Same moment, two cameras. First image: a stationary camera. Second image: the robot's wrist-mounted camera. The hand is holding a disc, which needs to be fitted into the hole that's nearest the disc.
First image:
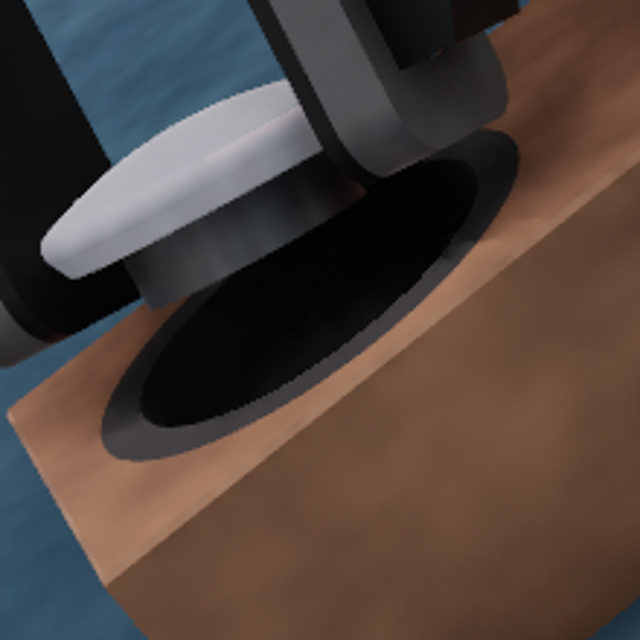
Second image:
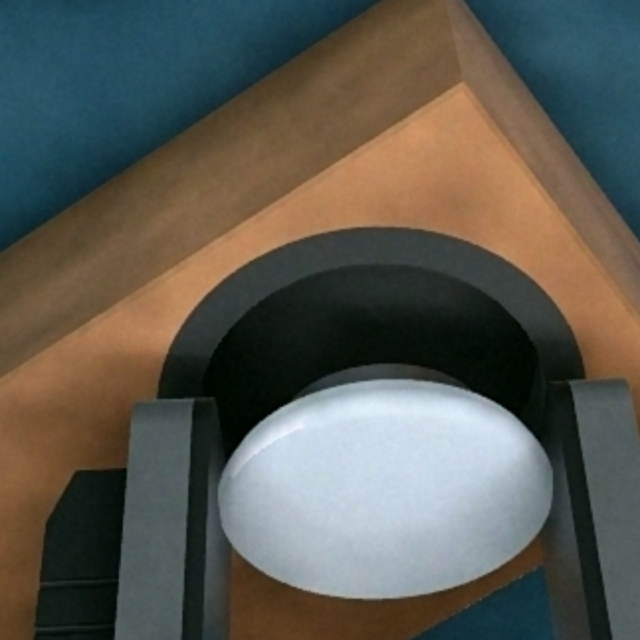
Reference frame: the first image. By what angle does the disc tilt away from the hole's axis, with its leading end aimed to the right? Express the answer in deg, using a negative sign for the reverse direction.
-8

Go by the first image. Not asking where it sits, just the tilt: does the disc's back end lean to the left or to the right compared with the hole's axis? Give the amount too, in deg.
8° right

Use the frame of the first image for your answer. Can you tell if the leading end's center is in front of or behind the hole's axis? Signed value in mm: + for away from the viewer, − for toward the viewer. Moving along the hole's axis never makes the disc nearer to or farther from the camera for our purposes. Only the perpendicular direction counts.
-1.1

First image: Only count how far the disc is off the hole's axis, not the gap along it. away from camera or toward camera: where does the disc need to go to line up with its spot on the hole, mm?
away from camera, 1.1 mm

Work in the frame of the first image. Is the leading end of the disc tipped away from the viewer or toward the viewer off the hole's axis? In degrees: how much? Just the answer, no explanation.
13° toward

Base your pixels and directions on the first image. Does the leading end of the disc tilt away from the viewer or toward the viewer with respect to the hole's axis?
Toward

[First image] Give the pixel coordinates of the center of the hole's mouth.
(307, 289)

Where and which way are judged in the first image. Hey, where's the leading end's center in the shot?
(258, 251)

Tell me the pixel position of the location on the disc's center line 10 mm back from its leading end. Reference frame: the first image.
(196, 139)

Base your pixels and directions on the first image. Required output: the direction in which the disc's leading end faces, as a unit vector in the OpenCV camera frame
[0.47, 0.88, 0.08]

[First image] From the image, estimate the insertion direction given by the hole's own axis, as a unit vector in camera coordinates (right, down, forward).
[0.55, 0.77, 0.31]

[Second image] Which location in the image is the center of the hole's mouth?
(374, 411)

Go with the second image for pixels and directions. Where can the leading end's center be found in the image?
(383, 431)

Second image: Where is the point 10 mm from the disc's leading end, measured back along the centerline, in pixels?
(388, 522)

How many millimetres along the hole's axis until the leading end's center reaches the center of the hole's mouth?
5.3 mm

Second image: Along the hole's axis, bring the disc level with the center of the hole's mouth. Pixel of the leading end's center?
(380, 396)

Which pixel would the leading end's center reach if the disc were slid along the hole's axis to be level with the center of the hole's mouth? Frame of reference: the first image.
(297, 302)
